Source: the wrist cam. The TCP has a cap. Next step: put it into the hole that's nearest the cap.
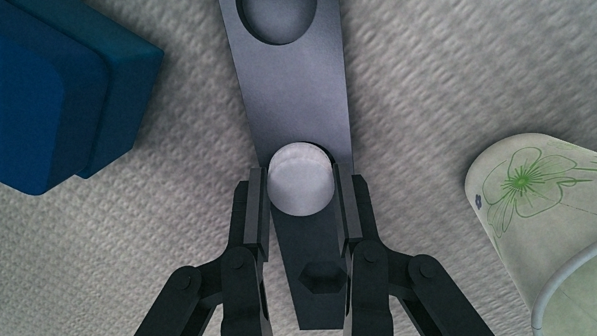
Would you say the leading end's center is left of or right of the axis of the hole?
left
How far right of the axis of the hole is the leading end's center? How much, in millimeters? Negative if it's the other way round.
-2.3
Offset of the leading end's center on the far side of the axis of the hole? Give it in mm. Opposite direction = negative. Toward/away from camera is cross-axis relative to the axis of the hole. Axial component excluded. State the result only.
-0.3
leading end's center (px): [300, 171]
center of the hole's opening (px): [304, 171]
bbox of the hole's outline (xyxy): [273, 141, 336, 197]
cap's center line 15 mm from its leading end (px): [300, 186]
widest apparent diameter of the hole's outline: 64 px
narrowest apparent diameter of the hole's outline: 56 px
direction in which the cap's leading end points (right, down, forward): [-0.01, -0.45, 0.89]
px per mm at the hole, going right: 1.9
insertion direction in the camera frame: [0.08, -0.46, 0.89]
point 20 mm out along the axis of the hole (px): [302, 191]
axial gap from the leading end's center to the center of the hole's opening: 1.7 mm
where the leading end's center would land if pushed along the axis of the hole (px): [300, 169]
